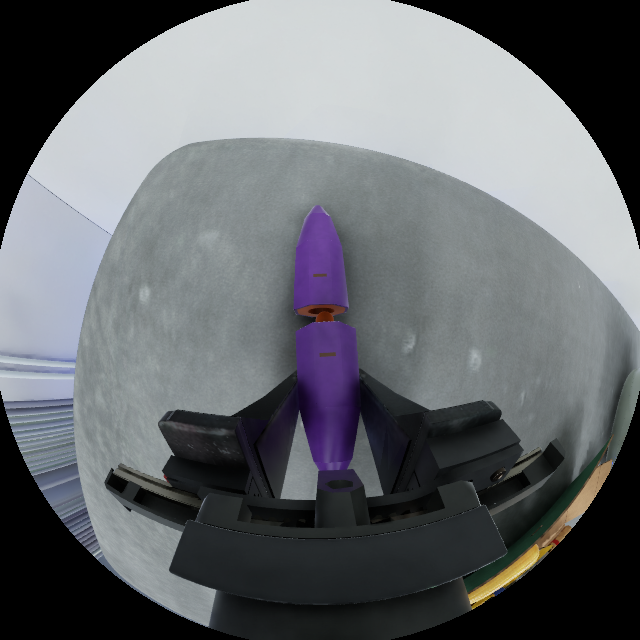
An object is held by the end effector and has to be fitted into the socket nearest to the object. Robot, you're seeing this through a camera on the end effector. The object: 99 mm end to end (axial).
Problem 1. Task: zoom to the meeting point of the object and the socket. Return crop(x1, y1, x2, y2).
crop(270, 270, 370, 370)
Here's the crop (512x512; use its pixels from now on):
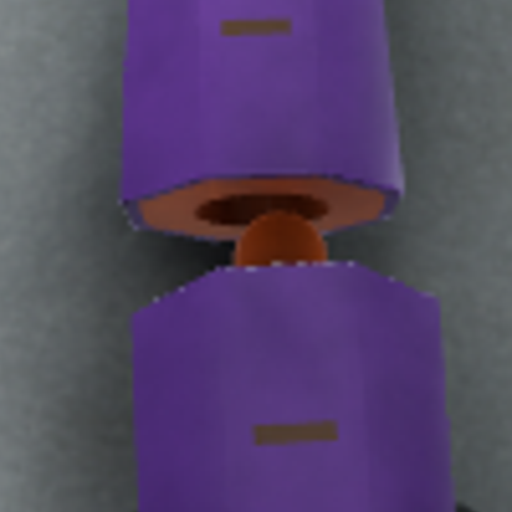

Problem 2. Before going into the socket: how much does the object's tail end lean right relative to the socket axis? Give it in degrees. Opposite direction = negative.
1

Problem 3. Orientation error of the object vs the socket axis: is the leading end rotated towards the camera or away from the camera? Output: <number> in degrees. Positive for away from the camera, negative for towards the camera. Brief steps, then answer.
If it were straight, the object would be seen about 77° from end-on
It's seen about 60° from end-on
Its tail end leans 77 - 60 = 17° towards the camera, so its leading end points away from the camera
Answer: 17

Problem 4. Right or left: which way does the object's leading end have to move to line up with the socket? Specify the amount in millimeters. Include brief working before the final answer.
Leading end at [278, 218], socket at [262, 210]
Gap along the axis ≈ 2.2 mm
Pushed straight in, it lands at [277, 201]
Its miss has a component of 15.1 px right
Scale that way ≈ 8.12 px/mm
Offset = 15.1 / 8.12 = 1.9 mm
Answer: left, 1.9 mm
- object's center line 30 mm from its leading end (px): [292, 455]
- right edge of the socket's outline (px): [329, 207]
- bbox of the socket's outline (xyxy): [196, 193, 328, 224]
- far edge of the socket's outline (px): [263, 224]
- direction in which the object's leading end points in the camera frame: [-0.04, -0.88, 0.47]
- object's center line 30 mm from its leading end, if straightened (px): [287, 468]
